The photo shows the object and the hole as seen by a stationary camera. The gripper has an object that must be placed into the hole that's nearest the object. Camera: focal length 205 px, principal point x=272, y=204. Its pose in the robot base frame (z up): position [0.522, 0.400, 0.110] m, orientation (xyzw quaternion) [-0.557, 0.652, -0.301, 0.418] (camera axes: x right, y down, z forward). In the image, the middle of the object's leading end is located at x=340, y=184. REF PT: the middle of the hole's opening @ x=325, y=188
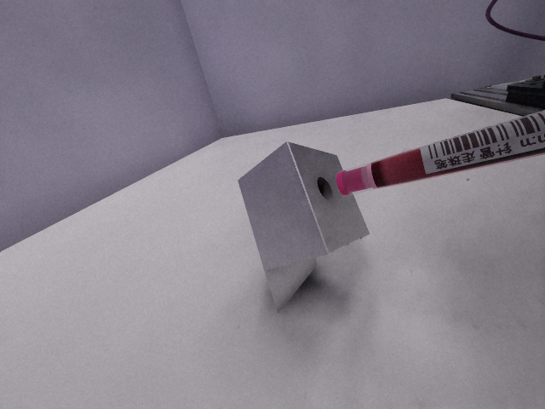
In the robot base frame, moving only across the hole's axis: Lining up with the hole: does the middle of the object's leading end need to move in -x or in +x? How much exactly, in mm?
8 mm +x

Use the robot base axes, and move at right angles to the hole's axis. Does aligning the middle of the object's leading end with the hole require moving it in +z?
No

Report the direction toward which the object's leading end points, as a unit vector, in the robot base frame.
[0.49, 0.82, -0.29]

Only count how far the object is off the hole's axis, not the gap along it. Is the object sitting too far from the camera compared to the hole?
No

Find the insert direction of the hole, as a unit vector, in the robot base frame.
[0.41, 0.77, -0.48]

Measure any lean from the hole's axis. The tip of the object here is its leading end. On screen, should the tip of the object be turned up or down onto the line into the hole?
down

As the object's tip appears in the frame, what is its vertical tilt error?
Tip tilted up

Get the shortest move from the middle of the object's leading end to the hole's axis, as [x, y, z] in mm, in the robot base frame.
[7.6, -4.9, -1.4]
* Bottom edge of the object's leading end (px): x=344, y=195
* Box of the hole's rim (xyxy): [317, 176, 332, 200]
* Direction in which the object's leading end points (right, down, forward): [-0.76, 0.18, 0.63]
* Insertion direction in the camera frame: [-0.67, 0.37, 0.65]
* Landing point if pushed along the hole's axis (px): x=318, y=195
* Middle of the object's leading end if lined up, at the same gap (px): x=346, y=177
